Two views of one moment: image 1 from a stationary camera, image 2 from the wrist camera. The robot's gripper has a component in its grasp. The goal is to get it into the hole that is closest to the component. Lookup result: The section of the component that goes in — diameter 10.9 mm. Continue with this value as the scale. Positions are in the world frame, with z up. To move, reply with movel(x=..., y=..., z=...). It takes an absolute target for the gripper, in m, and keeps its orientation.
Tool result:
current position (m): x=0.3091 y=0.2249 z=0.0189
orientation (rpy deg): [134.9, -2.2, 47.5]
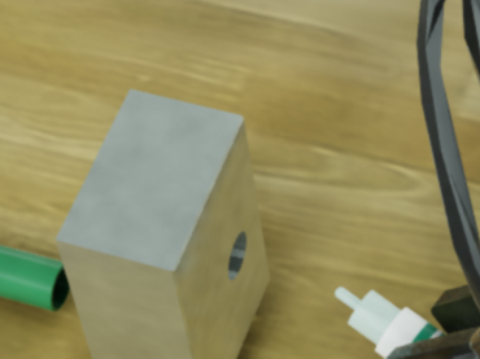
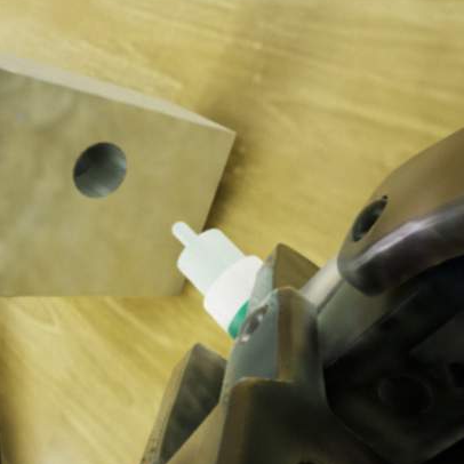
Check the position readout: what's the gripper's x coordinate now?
0.3091 m
